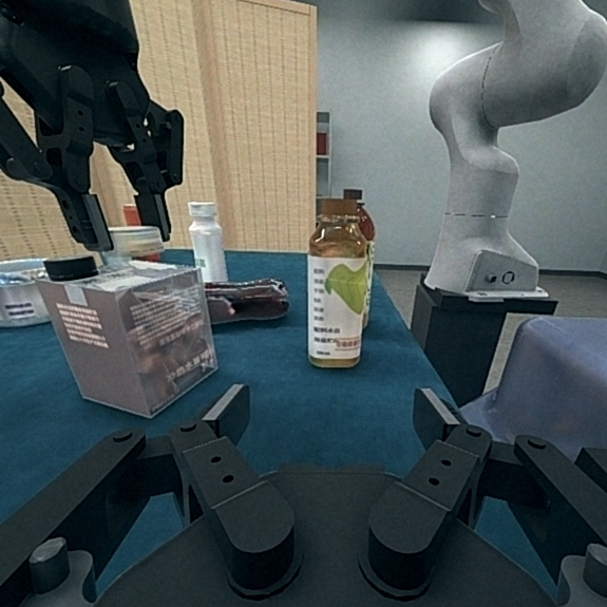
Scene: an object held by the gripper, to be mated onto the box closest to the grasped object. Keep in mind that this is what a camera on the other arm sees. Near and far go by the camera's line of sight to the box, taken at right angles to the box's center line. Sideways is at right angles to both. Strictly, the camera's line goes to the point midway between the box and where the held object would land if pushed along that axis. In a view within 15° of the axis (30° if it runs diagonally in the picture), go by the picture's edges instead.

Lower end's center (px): (135, 252)
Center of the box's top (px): (126, 272)
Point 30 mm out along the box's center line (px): (116, 236)
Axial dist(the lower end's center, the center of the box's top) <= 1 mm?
No
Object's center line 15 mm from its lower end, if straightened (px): (130, 233)
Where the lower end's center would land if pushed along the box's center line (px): (141, 274)
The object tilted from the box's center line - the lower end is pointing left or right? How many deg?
Right, 1 degree
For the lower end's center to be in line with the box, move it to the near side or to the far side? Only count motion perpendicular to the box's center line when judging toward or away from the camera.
Far side
